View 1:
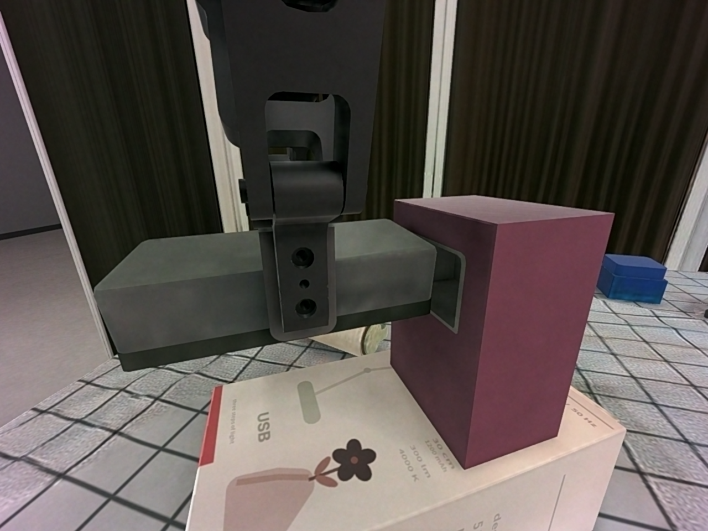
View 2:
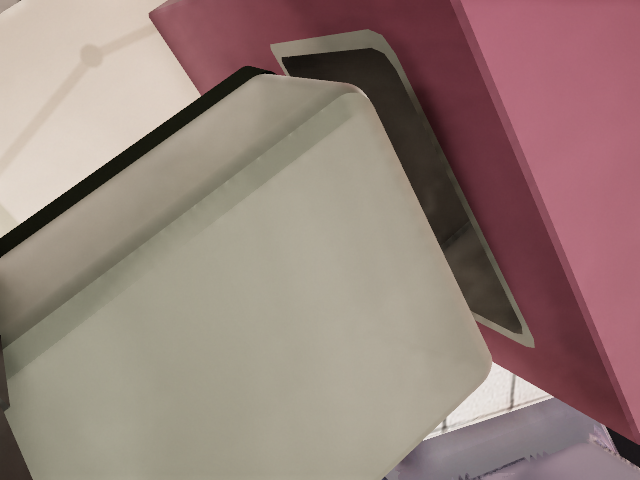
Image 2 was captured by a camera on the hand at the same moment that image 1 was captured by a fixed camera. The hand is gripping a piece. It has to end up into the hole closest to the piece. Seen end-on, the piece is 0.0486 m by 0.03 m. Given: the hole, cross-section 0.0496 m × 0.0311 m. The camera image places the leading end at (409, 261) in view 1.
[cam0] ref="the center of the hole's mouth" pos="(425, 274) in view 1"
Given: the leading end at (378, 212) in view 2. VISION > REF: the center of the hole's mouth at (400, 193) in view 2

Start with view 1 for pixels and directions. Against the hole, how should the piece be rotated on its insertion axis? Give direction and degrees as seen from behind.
Anticlockwise 4.5°

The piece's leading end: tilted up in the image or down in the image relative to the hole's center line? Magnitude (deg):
0.7 deg up

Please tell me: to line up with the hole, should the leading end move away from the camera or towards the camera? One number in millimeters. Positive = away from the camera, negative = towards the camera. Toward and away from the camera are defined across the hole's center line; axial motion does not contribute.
-1

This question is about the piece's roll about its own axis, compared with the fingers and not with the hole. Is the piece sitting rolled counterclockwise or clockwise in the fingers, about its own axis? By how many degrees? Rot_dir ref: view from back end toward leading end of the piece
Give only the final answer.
1.9 deg clockwise

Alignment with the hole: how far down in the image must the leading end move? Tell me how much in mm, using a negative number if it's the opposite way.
7

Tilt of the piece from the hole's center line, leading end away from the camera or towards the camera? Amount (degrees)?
0.5 deg towards

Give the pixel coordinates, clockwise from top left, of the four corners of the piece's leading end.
(389, 218), (440, 247), (432, 314), (387, 270)

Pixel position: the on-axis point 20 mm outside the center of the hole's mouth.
(386, 279)

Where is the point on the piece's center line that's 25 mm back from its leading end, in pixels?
(357, 268)

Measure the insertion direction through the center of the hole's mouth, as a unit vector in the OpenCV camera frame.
[0.95, -0.11, 0.28]

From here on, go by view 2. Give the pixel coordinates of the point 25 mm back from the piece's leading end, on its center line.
(238, 327)

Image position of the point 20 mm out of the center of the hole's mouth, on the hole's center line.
(302, 276)

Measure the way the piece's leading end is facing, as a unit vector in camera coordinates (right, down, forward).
[0.76, -0.62, 0.22]

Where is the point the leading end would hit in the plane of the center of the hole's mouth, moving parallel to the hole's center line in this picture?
(414, 182)

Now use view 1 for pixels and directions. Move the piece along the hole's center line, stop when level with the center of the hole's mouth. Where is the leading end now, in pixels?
(422, 259)

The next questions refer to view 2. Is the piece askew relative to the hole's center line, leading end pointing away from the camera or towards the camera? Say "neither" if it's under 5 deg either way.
neither

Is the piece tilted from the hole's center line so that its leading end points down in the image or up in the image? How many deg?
0.6 deg down
